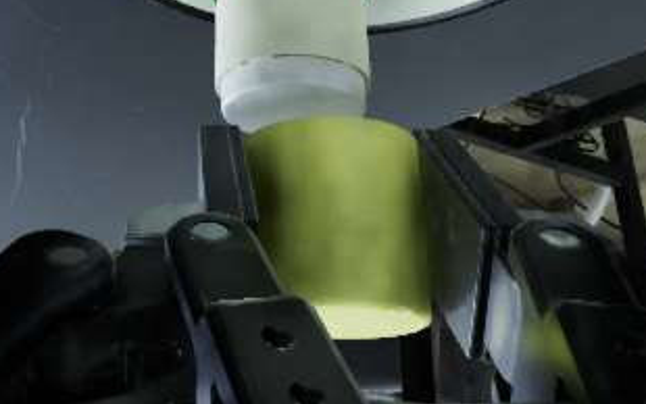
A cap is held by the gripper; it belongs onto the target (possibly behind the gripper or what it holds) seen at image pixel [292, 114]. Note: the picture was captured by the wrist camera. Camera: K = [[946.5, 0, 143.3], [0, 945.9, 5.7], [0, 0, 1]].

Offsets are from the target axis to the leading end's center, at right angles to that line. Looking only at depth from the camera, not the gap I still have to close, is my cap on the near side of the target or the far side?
It's on the far side.

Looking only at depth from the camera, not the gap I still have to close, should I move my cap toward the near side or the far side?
Toward the near side.

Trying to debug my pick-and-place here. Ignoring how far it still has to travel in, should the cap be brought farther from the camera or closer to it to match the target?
Closer

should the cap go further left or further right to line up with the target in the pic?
further left
